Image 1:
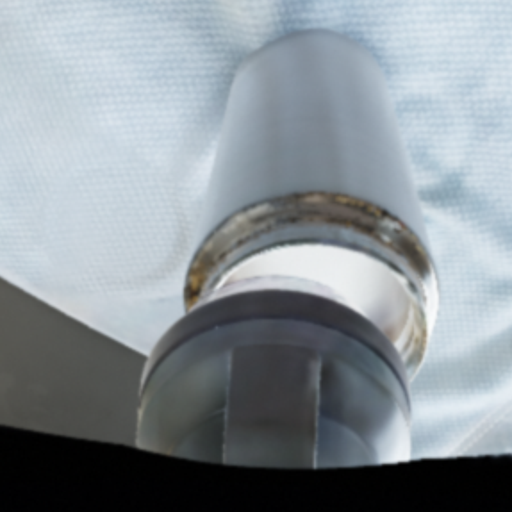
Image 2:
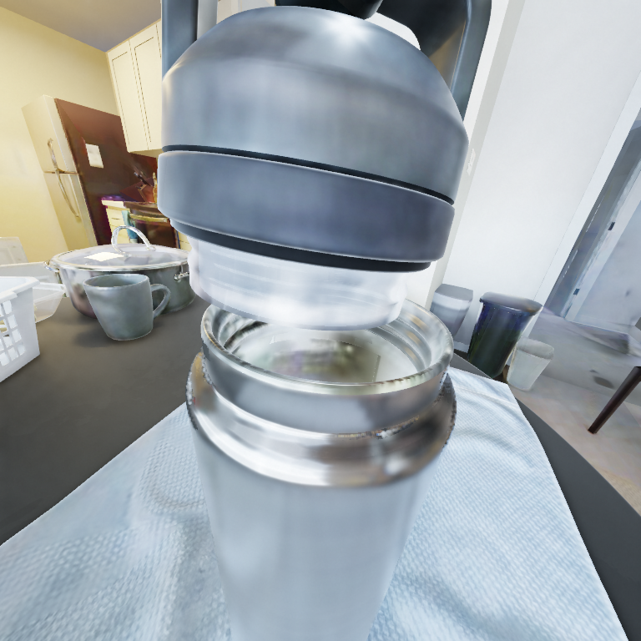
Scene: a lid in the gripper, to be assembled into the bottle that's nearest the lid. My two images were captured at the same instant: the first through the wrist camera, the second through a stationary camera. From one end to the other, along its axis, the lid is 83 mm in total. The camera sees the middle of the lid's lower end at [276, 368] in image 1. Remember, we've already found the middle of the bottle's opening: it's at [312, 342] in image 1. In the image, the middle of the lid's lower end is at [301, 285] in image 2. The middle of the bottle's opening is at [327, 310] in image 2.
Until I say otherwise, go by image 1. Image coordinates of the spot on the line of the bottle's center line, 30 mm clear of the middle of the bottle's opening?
[312, 407]
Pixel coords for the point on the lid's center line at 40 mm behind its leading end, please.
[272, 453]
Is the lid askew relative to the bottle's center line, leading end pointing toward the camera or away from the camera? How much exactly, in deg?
away, 5 degrees
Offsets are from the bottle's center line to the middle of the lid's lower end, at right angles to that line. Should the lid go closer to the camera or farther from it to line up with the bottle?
Closer
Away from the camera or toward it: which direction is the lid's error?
Away from the camera.
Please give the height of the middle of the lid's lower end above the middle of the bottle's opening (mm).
4.7 mm
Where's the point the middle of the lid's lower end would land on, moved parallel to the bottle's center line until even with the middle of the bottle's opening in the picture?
[277, 359]
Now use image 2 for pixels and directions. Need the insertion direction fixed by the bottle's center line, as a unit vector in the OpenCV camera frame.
[-0.08, 0.91, 0.42]
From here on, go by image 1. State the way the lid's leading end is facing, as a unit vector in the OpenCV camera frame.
[0.02, -0.43, 0.90]
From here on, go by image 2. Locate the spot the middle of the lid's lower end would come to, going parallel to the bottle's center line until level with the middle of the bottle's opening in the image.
[300, 298]
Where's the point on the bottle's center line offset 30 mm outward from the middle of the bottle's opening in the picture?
[338, 207]
